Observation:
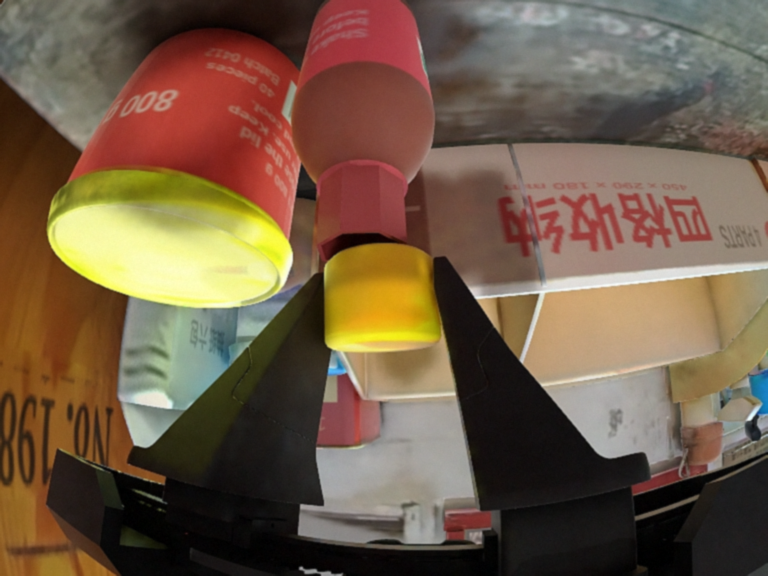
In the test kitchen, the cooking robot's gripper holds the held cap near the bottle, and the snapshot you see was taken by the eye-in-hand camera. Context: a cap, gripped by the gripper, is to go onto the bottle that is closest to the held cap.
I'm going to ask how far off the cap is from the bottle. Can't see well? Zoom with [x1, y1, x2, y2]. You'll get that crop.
[260, 150, 490, 380]
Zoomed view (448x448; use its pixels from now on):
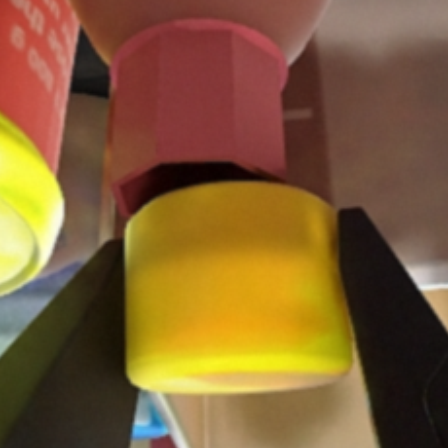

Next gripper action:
Swing the cap's rear end 3° toward the viewer, pivoting on its leading end. Move the cap 5 mm to the left and 3 mm toward the viewer. Then guide it straight on.
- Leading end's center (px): [233, 218]
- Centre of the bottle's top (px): [198, 198]
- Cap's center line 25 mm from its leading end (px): [240, 375]
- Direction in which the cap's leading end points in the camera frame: [-0.05, -0.96, 0.28]
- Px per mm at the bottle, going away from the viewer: 2.7
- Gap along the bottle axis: 2 mm
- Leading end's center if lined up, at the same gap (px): [198, 212]
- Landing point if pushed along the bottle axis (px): [232, 205]
